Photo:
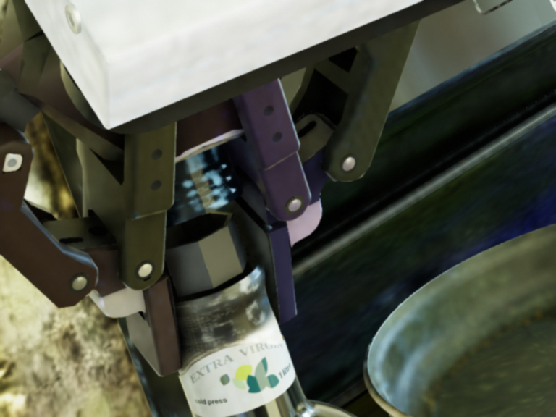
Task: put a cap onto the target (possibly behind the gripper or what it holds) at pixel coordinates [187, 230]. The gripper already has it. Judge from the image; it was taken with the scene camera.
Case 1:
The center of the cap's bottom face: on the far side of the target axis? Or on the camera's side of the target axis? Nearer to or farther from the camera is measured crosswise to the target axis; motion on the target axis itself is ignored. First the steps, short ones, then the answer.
Lower end at (189, 213), target at (187, 230)
Gap along the axis ≈ 5.3 mm
Pushed straight on, it lands at (195, 230)
Its miss has a component of 2.8 px towards the camera
Scale that way ≈ 1.01 px/mm
Offset = 2.8 / 1.01 = 2.8 mm
Final answer: camera's side
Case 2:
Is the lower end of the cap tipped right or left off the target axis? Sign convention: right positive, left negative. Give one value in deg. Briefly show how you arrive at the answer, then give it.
Lower end at (189, 213)
10 mm back along its center line: (175, 179)
If it were straight, that would be at (177, 179)
The difference has a component of 1.7 px left
At about 3.65 px/mm, that's 1.7 / 3.65 = 0.5 mm
Its tail end leans asin(0.5 / 10) = 3° that way, so its lower end points right
Final answer: 3
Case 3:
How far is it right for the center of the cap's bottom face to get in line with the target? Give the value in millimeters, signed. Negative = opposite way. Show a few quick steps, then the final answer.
Lower end at (189, 213), target at (187, 230)
Gap along the axis ≈ 5.3 mm
Pushed straight on, it lands at (195, 230)
Its miss has a component of 6.8 px right
Scale that way ≈ 3.61 px/mm
Offset = 6.8 / 3.61 = 1.9 mm
Final answer: -1.9
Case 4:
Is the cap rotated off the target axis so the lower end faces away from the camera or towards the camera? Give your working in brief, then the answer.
If it were straight, the cap would be seen about 74° from end-on
It's seen about 84° from end-on
Its tail end leans 84 - 74 = 10° away from the camera, so its lower end points towards the camera
Final answer: towards
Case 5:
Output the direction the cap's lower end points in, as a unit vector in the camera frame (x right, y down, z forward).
[0.36, 0.93, 0.12]
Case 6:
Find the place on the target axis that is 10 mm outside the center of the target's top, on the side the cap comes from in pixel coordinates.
(176, 197)
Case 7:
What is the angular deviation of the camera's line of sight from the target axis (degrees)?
74 degrees
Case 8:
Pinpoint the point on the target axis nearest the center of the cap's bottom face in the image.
(181, 212)
